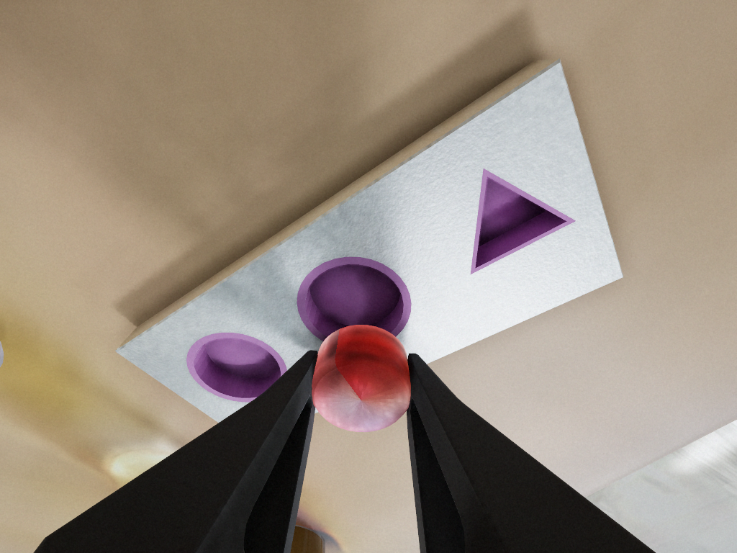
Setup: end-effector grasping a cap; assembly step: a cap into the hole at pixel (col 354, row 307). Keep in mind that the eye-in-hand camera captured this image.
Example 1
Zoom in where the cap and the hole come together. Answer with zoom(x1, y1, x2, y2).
zoom(270, 200, 530, 460)
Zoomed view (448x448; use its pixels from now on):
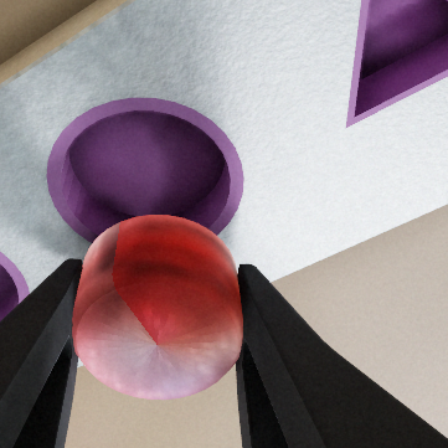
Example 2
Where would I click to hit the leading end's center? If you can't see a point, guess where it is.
(159, 279)
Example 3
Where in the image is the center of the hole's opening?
(145, 185)
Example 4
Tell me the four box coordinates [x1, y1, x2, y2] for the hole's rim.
[60, 110, 229, 248]
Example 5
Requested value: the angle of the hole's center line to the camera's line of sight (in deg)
37
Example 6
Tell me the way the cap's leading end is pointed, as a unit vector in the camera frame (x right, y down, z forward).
[0.00, -0.46, 0.89]
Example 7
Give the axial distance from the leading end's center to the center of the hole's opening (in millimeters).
4.8
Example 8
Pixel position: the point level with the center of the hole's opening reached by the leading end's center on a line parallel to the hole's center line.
(160, 262)
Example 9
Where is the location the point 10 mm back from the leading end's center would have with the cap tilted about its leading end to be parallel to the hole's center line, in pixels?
(159, 318)
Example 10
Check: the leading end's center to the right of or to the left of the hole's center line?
Right
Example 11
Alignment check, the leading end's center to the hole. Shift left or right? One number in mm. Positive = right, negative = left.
-3.5
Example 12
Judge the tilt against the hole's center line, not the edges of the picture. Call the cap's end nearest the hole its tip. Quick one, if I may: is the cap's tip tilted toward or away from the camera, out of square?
Away
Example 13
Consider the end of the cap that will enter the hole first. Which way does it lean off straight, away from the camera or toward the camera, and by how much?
Away from the camera, 4°
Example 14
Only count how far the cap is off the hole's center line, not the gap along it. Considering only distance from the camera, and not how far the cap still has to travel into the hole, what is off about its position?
It is too far from the camera
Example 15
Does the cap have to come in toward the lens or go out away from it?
in
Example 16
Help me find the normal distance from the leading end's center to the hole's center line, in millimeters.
20.8
